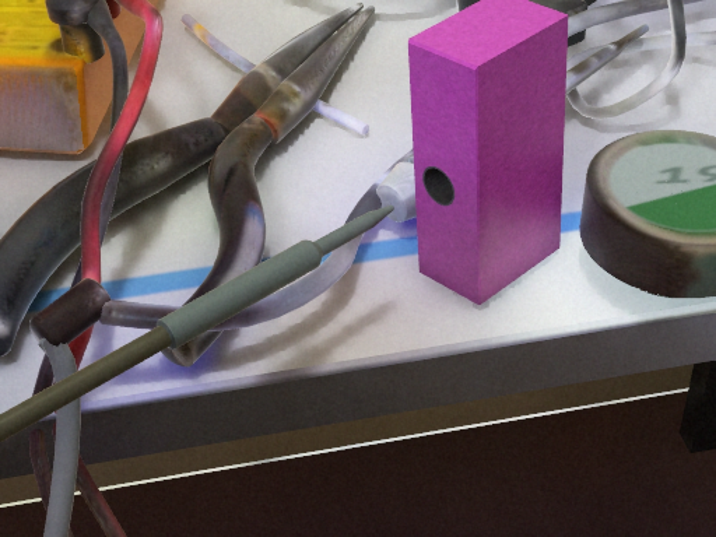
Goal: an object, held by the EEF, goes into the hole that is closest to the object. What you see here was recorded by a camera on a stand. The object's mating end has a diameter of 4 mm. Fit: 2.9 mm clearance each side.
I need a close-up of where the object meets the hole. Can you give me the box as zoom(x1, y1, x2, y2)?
zoom(310, 90, 530, 310)
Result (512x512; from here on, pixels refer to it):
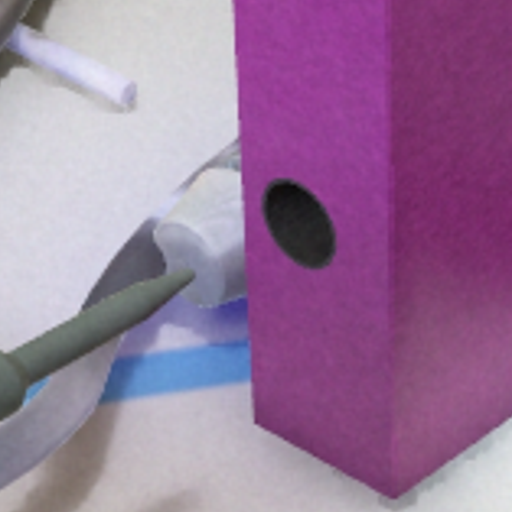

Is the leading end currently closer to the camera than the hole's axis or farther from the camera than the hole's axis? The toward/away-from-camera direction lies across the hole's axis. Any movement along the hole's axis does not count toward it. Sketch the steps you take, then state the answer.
Leading end at (191, 273), hole at (298, 223)
Gap along the axis ≈ 12.1 mm
Pushed straight in, it lands at (270, 224)
Its miss has a component of 23.9 px farther from the camera
Scale that way ≈ 5.51 px/mm
Offset = 23.9 / 5.51 = 4.3 mm
Final answer: farther

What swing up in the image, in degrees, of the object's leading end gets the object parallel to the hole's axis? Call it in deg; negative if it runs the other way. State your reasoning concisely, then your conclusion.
Leading end at (191, 273)
20 mm back along its center line: (51, 351)
If it were straight, that would be at (54, 358)
The difference has a component of 7.0 px up in the image
At about 9.74 px/mm, that's 7.0 / 9.74 = 0.7 mm
Its tail end leans asin(0.7 / 20) = 2° that way, so its leading end points down in the image
Final answer: 2
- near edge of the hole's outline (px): (322, 209)
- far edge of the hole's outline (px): (275, 238)
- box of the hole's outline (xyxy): [265, 182, 332, 264]
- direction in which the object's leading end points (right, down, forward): [0.73, -0.43, 0.53]
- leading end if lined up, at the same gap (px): (219, 273)
